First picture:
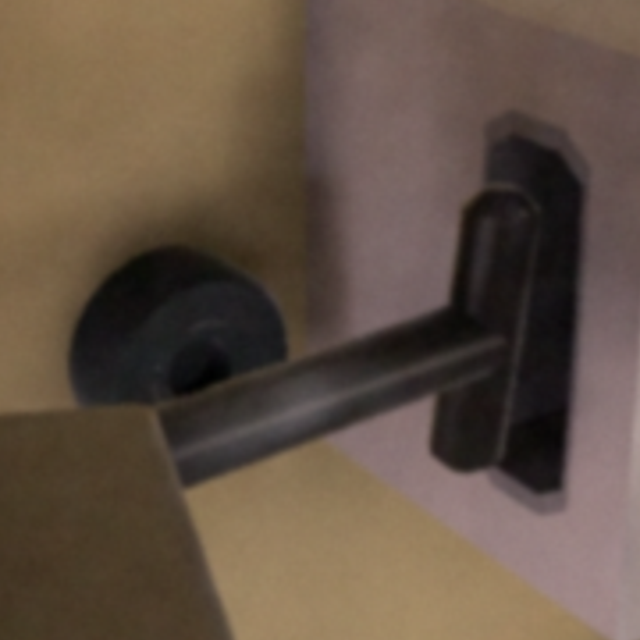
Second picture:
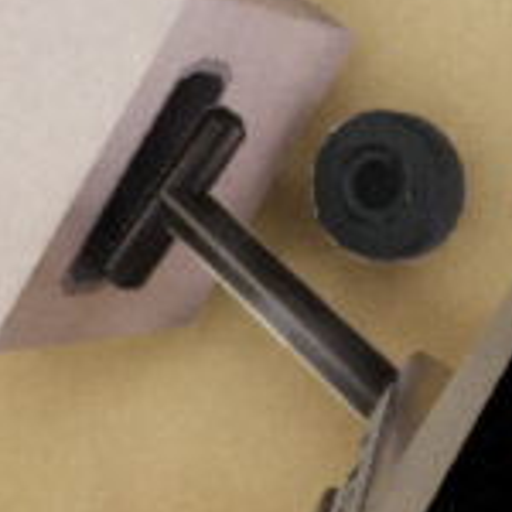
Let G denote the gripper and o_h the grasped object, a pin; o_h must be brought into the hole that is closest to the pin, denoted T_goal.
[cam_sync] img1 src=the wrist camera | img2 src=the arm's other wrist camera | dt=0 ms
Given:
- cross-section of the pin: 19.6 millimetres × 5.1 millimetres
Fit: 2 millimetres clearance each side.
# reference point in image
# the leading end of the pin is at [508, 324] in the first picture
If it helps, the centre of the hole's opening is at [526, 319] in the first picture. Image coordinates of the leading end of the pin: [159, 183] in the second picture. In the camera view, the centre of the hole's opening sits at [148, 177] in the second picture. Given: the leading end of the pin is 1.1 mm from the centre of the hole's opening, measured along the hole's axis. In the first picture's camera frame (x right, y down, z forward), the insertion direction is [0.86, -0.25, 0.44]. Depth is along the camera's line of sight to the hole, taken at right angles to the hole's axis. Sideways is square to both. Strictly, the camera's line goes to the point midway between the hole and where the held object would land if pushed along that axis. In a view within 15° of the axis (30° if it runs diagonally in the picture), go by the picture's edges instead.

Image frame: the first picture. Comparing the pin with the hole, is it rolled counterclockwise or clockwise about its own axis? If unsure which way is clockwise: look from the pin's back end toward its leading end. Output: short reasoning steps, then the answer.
Across its leading end, its midline runs from [488, 454] to [530, 183]
Matched to the hole, that would run from [499, 461] to [518, 177]
So it's rolled about 6° clockwise
=> Clockwise
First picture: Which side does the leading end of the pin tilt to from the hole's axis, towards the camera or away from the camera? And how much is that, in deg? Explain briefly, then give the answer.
Leading end at [508, 324]
20 mm back along its center line: [262, 414]
If it were straight, that would be at [239, 404]
The difference has a component of 17.8 px towards the camera
At about 8.01 px/mm, that's 17.8 / 8.01 = 2.2 mm
Its back end leans asin(2.2 / 20) = 6° that way, so its leading end points away from the camera
=> Away, 6°
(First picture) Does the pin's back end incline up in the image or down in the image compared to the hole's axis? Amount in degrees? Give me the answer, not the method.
Down, 3°
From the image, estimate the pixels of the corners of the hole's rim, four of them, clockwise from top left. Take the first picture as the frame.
[488, 122], [586, 163], [562, 510], [474, 454]
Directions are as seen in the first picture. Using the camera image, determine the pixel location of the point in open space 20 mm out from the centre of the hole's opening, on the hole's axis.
[258, 399]
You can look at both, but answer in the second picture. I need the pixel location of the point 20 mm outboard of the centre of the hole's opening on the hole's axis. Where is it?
[303, 307]
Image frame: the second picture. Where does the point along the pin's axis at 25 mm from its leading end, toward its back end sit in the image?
[340, 356]
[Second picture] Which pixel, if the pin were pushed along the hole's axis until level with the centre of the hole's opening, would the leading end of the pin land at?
[151, 176]
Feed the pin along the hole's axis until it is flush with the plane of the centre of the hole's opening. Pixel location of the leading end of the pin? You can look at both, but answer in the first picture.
[522, 320]
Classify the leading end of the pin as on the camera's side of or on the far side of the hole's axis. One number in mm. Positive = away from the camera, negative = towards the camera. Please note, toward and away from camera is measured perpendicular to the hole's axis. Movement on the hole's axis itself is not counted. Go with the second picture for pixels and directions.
0.3
